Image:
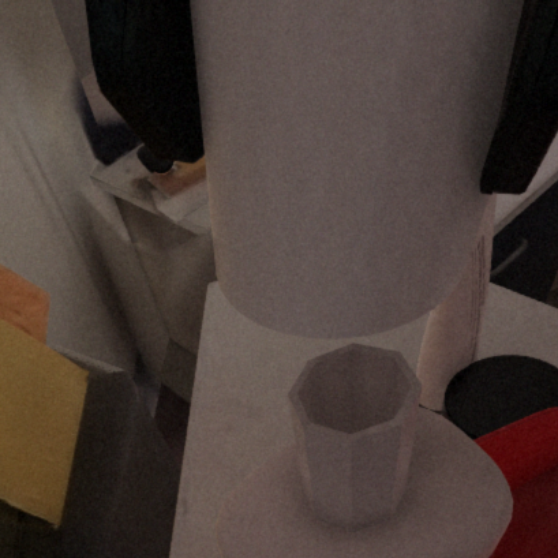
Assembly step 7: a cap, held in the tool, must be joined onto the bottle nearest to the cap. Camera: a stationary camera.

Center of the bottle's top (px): [351, 390]
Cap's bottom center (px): [335, 254]
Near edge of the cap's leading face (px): [336, 339]
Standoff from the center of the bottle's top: 0.0308 m
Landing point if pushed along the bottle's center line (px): [341, 428]
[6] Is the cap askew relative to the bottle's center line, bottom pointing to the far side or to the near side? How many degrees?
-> Near side, 1 deg
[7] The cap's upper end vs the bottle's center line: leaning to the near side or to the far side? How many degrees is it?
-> Far side, 1 deg
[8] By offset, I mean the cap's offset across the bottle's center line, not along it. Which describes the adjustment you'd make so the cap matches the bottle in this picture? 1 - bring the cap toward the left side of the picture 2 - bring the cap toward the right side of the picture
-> 2
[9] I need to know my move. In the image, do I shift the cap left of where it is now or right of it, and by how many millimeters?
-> Right of it, 1.8 mm
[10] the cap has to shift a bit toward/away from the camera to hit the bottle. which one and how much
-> away, 7.7 mm
